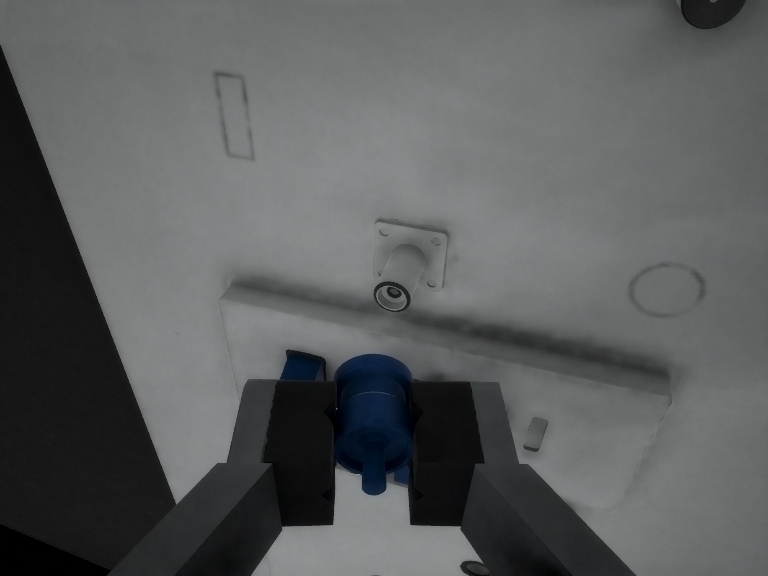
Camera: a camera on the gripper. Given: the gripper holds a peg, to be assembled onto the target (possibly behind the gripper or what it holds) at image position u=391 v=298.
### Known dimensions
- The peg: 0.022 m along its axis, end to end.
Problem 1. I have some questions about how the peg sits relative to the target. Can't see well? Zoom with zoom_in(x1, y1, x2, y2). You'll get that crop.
zoom_in(160, 130, 550, 520)
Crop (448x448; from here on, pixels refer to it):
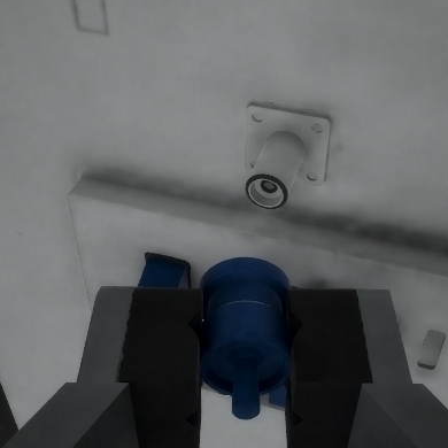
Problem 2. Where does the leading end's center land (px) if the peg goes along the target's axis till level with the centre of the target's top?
(285, 187)
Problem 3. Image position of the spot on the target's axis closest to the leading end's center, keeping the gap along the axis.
(222, 295)
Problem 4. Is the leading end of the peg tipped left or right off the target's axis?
Left
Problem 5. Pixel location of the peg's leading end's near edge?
(257, 255)
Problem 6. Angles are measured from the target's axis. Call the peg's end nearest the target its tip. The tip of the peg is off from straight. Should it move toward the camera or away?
toward
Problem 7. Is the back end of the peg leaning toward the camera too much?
Yes
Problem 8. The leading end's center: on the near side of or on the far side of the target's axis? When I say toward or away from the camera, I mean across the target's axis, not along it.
Near side
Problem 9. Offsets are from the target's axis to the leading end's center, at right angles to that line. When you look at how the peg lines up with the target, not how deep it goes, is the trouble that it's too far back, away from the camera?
No
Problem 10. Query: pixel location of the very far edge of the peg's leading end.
(233, 322)
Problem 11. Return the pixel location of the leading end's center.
(244, 290)
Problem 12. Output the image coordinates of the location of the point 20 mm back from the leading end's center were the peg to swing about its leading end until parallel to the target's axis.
(201, 399)
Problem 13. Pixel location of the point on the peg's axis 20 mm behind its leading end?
(245, 397)
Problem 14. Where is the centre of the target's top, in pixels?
(265, 193)
